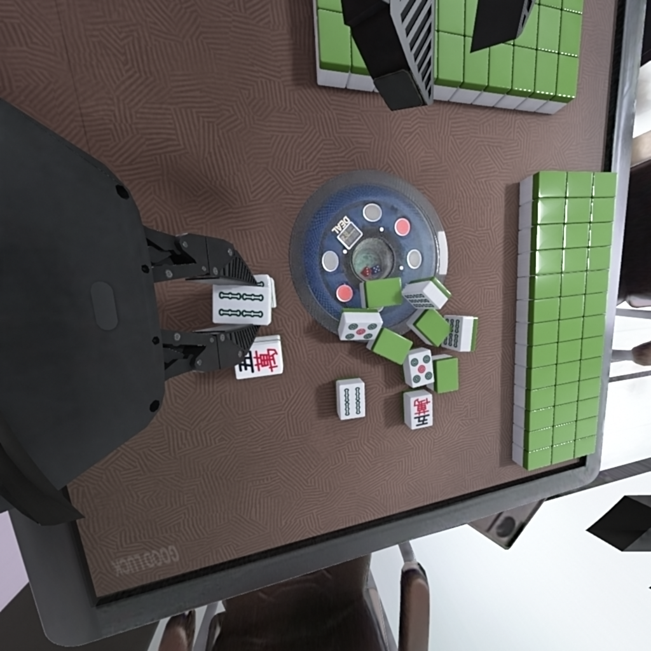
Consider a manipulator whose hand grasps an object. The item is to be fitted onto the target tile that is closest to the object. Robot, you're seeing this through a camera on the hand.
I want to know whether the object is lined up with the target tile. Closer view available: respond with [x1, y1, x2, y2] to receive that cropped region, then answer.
[200, 250, 320, 370]
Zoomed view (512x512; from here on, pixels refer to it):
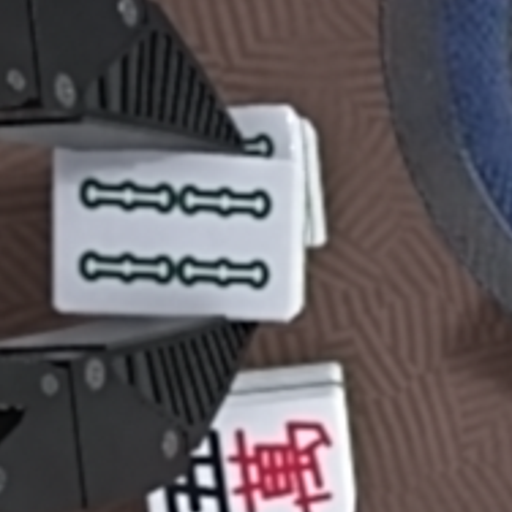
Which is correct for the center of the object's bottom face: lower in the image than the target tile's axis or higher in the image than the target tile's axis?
lower
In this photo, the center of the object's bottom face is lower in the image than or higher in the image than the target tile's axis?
lower
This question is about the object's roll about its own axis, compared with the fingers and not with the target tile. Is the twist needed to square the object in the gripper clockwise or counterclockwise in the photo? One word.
counterclockwise
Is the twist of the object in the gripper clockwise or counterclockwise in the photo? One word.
clockwise
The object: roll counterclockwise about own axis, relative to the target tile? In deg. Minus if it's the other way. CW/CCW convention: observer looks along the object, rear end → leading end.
-7
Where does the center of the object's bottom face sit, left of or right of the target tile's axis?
right
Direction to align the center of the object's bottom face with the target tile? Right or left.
left
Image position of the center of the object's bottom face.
x=201, y=235
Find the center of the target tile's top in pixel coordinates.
x=194, y=182
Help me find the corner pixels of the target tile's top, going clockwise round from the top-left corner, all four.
x=76, y=111, x=292, y=104, x=305, y=248, x=94, y=261
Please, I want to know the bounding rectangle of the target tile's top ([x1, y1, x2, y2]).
[76, 104, 305, 261]
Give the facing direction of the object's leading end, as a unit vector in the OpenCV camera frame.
[-0.17, -0.10, 0.98]
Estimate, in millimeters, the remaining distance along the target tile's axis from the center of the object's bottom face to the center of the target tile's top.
Unclear from nearly end-on: about 0 to 15 mm. A look from the side would help.
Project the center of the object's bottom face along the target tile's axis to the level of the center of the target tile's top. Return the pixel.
x=204, y=235
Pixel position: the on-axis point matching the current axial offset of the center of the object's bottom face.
x=192, y=181
